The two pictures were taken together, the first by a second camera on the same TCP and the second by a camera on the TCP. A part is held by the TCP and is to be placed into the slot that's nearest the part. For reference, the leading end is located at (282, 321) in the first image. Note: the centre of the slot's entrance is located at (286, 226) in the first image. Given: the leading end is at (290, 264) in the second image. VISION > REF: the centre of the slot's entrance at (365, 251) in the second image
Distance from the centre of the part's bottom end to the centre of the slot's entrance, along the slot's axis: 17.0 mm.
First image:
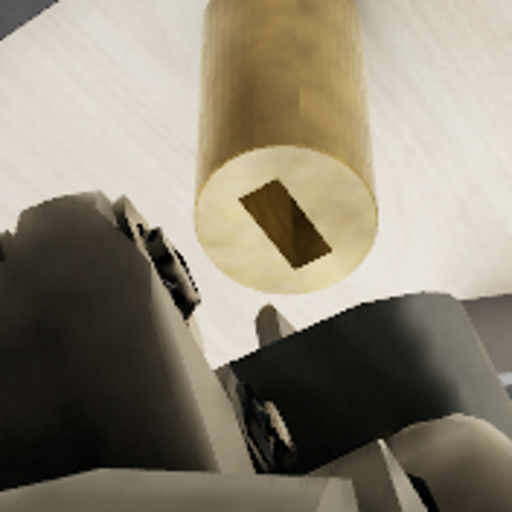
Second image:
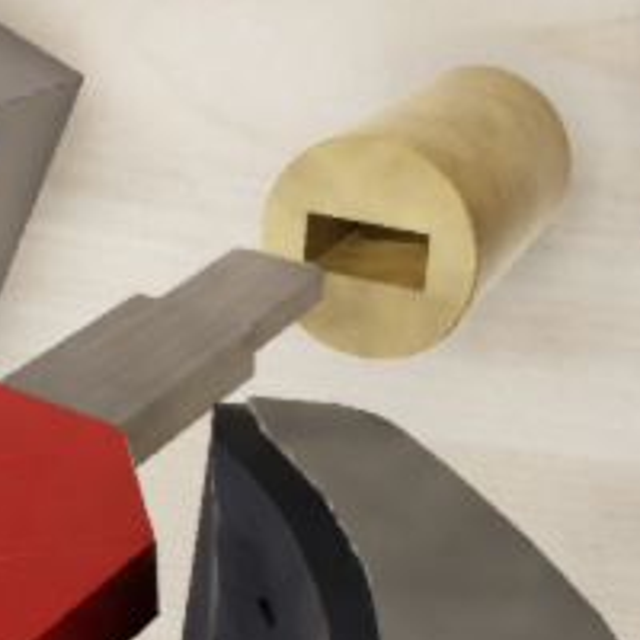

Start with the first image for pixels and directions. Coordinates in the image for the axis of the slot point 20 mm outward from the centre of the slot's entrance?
(288, 315)
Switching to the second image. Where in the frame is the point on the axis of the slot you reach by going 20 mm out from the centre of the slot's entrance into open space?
(302, 301)
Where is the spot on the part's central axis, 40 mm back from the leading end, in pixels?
(74, 418)
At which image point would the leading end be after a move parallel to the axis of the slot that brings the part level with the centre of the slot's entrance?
(345, 224)
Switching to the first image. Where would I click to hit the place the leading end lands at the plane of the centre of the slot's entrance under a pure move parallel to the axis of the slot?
(281, 246)
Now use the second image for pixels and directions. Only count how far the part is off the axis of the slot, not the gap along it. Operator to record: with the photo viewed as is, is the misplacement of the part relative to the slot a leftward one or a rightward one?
Leftward
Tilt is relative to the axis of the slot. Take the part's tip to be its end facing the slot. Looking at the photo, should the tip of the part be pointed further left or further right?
It should be pointed further left.
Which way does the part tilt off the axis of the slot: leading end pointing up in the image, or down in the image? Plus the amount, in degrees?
Up, 6°
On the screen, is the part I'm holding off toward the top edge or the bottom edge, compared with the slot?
top
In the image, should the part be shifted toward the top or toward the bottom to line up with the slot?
Toward the bottom
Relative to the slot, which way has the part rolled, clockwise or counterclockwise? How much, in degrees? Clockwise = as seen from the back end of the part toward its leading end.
0°
